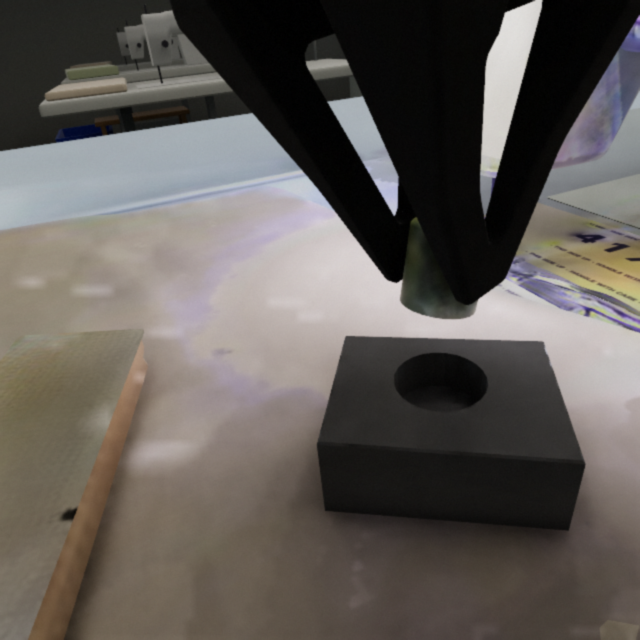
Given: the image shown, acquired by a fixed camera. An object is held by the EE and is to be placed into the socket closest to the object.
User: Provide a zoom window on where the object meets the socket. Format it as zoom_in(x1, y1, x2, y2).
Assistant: zoom_in(290, 220, 540, 470)
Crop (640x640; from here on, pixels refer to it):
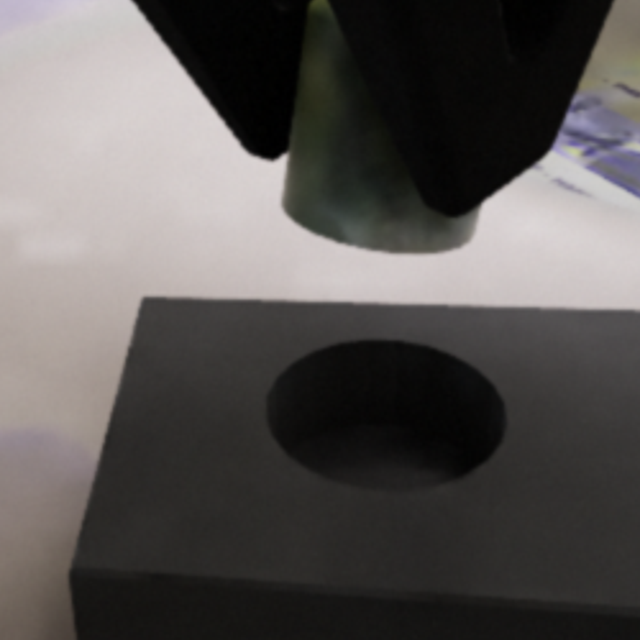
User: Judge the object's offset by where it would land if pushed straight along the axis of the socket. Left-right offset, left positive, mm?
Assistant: 1.5 mm
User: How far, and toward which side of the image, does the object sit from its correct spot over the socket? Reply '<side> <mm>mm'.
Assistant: left 1.5mm
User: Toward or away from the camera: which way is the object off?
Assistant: Away from the camera
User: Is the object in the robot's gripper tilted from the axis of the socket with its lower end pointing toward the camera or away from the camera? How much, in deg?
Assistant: toward, 9 degrees
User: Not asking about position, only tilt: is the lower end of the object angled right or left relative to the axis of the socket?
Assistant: left
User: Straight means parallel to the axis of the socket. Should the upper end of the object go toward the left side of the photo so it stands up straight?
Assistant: Yes
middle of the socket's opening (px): (383, 409)
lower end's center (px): (376, 214)
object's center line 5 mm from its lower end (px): (385, 167)
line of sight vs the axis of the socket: 52 degrees
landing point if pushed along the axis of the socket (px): (370, 397)
